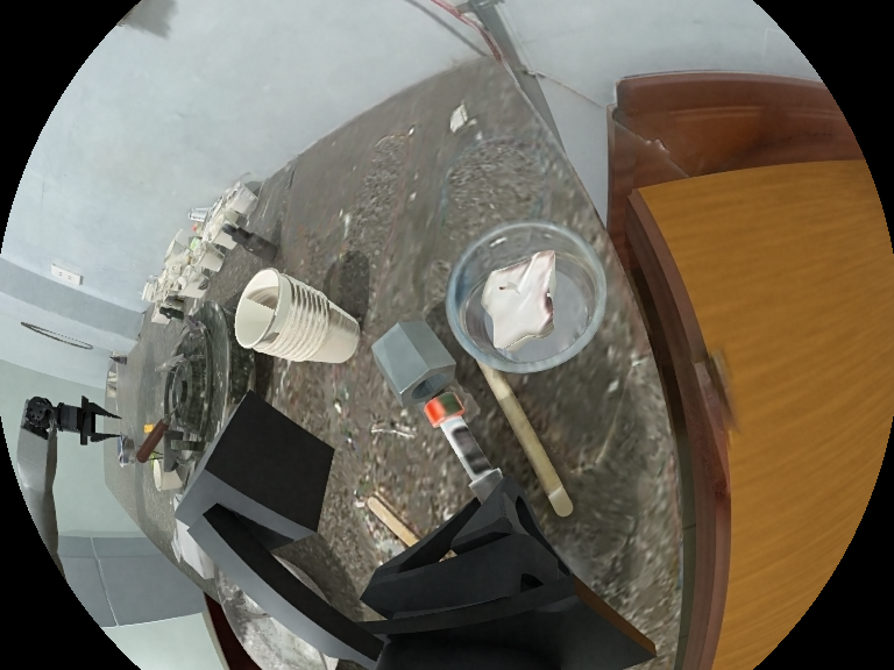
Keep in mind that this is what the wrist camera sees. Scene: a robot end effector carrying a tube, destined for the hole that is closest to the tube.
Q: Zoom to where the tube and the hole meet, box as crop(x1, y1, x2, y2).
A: crop(360, 300, 560, 500)
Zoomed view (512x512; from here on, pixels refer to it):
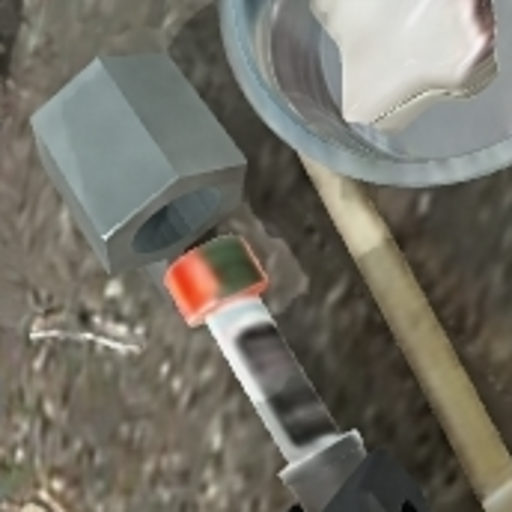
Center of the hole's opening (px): [177, 221]
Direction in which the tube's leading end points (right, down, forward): [-0.49, -0.78, 0.39]
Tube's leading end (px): [201, 255]
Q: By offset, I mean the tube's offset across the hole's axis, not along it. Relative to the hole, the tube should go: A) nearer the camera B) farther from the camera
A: A
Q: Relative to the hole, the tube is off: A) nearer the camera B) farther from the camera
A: B
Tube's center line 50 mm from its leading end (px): [316, 451]
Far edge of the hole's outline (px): [187, 235]
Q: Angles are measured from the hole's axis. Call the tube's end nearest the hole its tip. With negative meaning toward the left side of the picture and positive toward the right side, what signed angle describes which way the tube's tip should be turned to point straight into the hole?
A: -4°
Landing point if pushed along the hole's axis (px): [185, 231]
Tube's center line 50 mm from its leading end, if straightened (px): [332, 441]
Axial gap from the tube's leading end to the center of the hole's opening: 7 mm
